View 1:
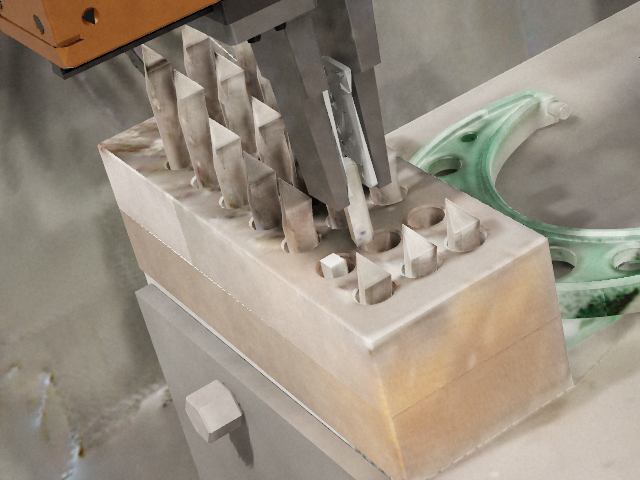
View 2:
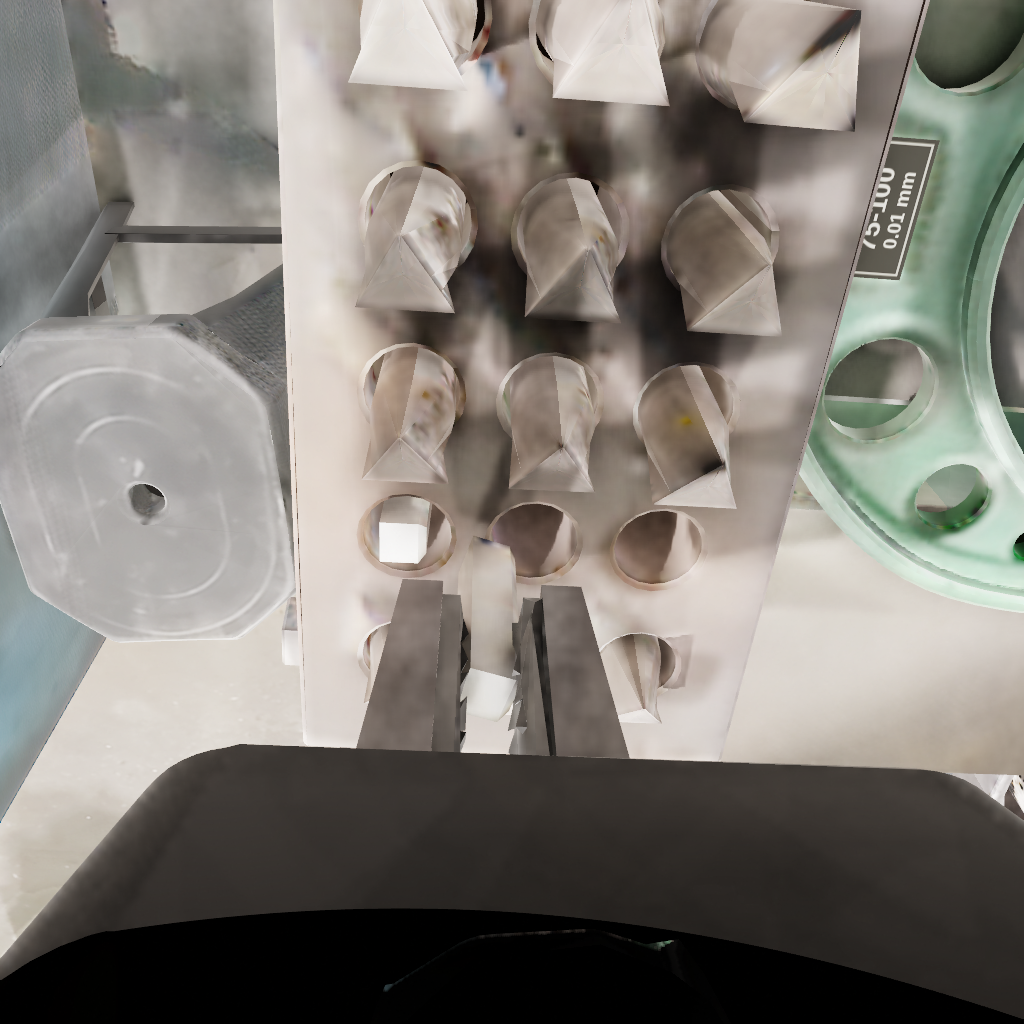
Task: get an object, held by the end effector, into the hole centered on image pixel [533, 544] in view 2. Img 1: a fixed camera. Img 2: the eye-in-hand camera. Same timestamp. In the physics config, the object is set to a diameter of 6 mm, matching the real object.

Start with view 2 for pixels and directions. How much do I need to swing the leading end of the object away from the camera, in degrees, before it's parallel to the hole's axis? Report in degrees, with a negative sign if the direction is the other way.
-1
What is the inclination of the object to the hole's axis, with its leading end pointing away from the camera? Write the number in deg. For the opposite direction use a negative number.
1
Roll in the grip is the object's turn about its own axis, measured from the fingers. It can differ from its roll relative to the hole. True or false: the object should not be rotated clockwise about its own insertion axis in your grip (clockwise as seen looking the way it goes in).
True
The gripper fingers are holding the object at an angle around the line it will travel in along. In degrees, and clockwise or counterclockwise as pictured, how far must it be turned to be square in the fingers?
16 degrees, counterclockwise
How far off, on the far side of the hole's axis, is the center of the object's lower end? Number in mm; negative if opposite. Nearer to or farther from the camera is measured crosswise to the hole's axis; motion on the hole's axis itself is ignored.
-0.2
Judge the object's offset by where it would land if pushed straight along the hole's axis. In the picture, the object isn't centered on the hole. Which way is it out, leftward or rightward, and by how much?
Leftward, 6.1 mm
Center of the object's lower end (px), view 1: x=363, y=239
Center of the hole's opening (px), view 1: x=381, y=240
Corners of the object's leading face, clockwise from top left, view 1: x=351, y=238, x=369, y=231, x=376, y=240, x=357, y=246
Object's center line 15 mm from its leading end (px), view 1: x=353, y=196
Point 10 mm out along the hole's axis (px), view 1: x=375, y=212
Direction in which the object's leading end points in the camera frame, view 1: [0.23, 0.84, 0.50]
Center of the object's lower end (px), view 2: x=487, y=560
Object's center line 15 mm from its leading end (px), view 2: x=488, y=629
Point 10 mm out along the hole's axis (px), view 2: x=536, y=587
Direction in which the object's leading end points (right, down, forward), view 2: [-0.02, -0.49, 0.87]
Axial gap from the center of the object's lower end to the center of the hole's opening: 3.9 mm
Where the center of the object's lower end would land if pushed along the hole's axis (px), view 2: x=488, y=544
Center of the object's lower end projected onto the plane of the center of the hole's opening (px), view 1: x=366, y=249
